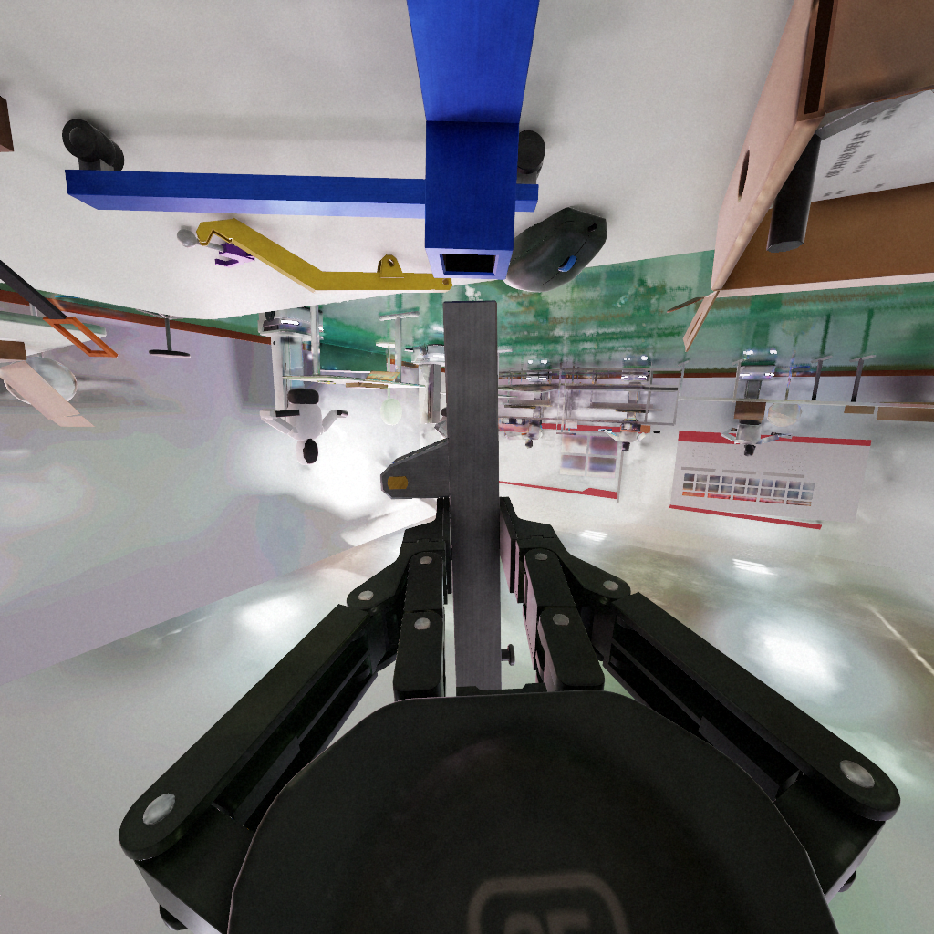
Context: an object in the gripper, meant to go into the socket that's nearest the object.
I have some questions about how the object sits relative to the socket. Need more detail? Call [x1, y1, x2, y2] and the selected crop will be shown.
[320, 140, 630, 450]
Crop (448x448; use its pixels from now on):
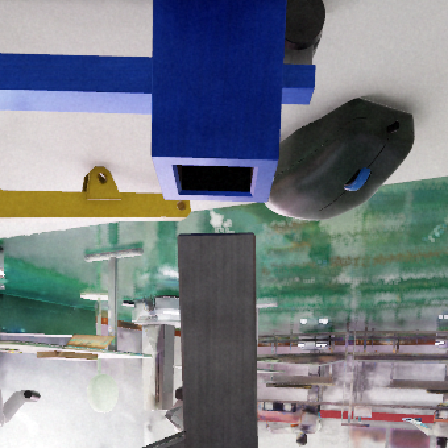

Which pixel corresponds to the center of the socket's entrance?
(215, 181)

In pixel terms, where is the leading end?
(214, 242)

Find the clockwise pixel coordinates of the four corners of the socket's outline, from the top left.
(173, 165), (256, 167), (251, 196), (179, 194)

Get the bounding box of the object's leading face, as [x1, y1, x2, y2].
[176, 231, 255, 251]

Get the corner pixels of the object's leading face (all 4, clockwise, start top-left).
(176, 232), (255, 231), (247, 250), (178, 251)

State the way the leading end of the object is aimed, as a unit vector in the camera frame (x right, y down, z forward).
[-0.03, -0.98, -0.17]

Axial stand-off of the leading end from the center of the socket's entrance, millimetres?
17.6 mm

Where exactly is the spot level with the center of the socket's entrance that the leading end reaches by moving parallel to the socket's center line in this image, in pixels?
(216, 172)

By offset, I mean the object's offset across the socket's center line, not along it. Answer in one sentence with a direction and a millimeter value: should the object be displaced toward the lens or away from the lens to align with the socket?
It should be displaced 6.9 mm away from the lens.

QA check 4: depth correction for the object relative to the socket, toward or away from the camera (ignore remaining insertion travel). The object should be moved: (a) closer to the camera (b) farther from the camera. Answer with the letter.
b

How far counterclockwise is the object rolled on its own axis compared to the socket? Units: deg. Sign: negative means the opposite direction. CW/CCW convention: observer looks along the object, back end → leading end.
-3

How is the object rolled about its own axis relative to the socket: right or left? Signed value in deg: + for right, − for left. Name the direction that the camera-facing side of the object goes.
3

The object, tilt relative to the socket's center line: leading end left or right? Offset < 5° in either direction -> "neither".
neither

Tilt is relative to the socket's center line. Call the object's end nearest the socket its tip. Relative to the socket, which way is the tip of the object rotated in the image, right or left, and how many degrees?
Left, 3 degrees
